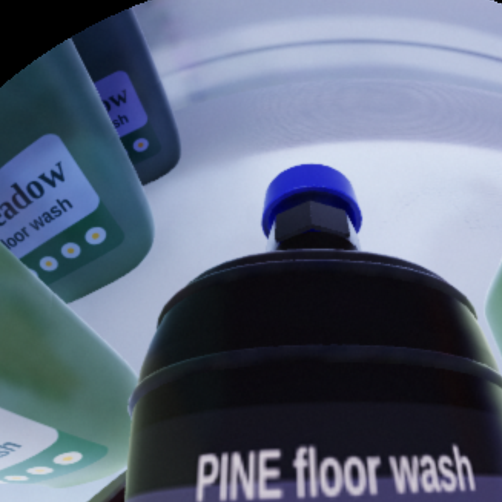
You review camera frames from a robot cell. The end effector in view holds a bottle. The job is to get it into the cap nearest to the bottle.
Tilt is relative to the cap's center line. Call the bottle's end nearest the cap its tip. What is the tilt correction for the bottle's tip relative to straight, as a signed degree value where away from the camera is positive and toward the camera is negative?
-9.0°

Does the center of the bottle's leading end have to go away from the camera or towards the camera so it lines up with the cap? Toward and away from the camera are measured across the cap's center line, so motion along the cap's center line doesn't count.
away

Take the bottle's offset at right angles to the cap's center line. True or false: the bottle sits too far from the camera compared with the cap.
False

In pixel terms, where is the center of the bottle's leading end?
[312, 238]

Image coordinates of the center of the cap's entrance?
[311, 224]

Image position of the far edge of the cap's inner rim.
[314, 252]

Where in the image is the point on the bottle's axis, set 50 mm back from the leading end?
[320, 370]

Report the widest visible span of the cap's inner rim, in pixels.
88 px

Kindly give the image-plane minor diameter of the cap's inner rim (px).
61 px

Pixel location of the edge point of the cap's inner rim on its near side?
[309, 190]

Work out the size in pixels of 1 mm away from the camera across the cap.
2.2

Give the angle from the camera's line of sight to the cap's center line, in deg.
40.7°

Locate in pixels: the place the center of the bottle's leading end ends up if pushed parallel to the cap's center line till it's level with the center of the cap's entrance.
[310, 216]
